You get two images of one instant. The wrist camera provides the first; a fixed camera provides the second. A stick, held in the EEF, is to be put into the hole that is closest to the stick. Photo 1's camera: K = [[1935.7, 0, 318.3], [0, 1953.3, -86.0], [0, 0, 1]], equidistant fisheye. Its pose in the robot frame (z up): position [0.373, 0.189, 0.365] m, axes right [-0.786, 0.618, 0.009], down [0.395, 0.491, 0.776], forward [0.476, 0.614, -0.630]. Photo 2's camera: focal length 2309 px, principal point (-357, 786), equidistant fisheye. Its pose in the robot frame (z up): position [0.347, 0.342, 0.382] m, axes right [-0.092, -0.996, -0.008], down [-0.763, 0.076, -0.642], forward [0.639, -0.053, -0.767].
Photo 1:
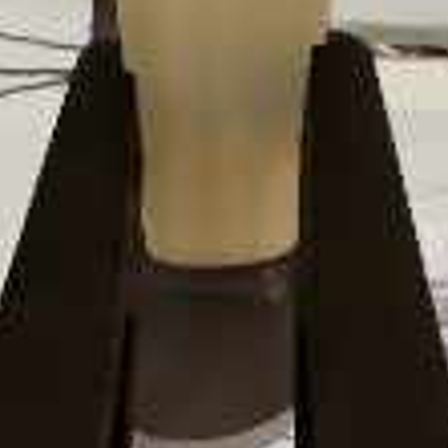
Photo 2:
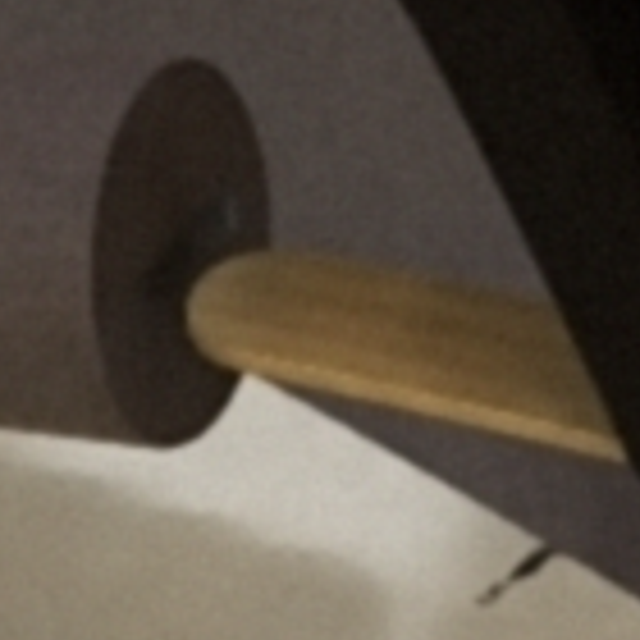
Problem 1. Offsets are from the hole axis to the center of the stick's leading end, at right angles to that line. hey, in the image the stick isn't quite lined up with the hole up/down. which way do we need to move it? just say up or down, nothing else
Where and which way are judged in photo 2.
up
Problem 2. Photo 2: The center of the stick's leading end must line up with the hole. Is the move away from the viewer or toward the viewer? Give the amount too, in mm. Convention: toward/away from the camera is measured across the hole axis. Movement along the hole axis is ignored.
Away, 1.3 mm
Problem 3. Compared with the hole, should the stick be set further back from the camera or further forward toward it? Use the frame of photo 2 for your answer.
Further back
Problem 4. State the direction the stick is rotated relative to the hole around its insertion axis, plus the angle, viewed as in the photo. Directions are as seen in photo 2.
counterclockwise, 7°
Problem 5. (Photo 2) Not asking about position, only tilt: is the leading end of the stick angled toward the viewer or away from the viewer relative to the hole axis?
Toward
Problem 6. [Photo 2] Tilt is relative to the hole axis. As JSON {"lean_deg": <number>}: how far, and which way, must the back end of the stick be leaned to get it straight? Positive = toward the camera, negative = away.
{"lean_deg": 3}
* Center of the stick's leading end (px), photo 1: (221, 256)
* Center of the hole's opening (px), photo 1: (190, 277)
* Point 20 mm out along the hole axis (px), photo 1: (186, 238)
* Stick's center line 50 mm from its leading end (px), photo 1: (222, 24)
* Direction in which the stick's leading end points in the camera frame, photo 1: [-0.05, 0.43, 0.90]
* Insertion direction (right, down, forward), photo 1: [-0.05, 0.32, 0.95]
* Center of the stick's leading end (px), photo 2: (196, 293)
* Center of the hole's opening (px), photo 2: (187, 253)
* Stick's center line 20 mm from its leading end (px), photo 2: (473, 353)
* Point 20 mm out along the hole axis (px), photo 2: (460, 279)
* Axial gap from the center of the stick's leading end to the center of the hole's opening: 1.5 mm
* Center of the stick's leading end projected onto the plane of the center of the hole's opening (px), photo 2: (175, 291)
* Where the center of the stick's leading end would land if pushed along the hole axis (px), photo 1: (221, 259)
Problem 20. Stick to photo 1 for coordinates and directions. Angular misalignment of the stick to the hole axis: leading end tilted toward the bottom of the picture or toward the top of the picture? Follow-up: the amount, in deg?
Down, 7 degrees
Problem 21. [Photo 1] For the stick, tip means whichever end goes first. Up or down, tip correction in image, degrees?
Up 7°
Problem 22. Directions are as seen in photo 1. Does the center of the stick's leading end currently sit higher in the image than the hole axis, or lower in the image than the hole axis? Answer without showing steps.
Higher
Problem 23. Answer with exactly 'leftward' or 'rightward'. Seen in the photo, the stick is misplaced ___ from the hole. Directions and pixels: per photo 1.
rightward
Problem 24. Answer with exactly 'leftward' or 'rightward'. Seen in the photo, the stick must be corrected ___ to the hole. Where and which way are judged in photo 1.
leftward
